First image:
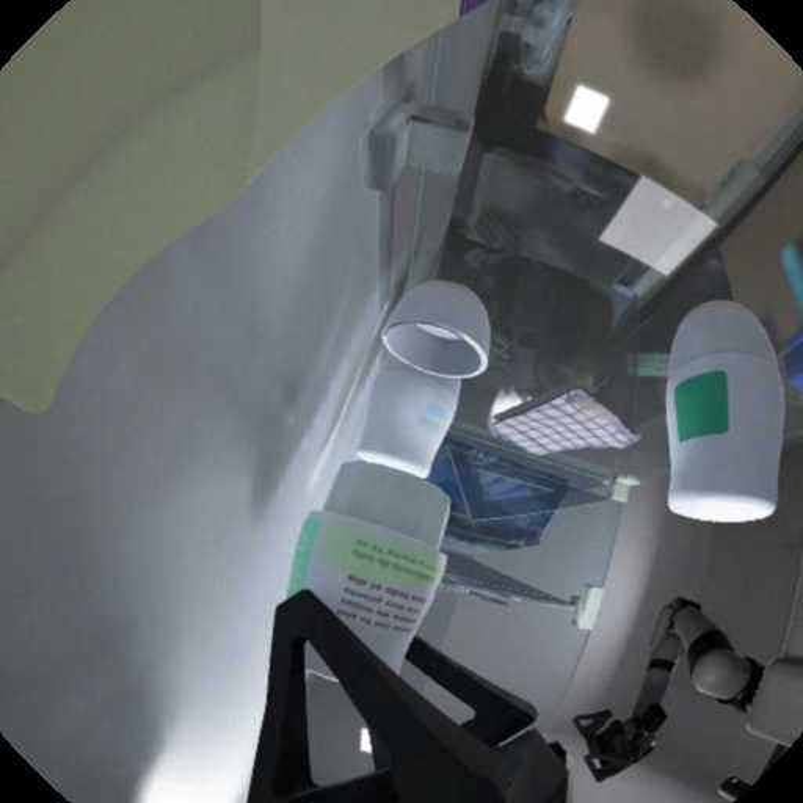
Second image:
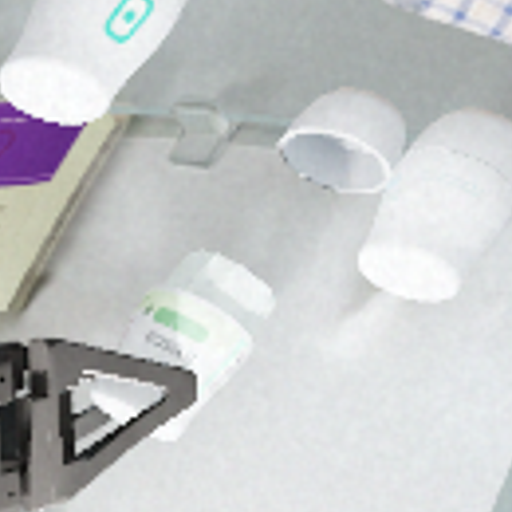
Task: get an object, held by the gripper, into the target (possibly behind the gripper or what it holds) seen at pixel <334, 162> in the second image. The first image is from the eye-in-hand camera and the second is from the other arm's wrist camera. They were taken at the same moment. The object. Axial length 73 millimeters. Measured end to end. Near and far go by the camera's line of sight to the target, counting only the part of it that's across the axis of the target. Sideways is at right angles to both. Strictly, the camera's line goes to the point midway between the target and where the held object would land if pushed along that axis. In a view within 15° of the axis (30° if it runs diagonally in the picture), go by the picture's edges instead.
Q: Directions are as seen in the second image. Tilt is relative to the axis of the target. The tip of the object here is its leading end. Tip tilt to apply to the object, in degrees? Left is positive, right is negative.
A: +10.5°

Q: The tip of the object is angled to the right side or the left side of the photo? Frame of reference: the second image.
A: It is angled to the right side.

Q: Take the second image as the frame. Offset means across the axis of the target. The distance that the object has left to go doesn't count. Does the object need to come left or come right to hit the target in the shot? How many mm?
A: Right, 15.0 mm

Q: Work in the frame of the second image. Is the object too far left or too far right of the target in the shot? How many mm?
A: Left, 15.0 mm

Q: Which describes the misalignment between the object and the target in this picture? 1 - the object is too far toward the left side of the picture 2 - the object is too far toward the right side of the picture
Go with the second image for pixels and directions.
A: 1
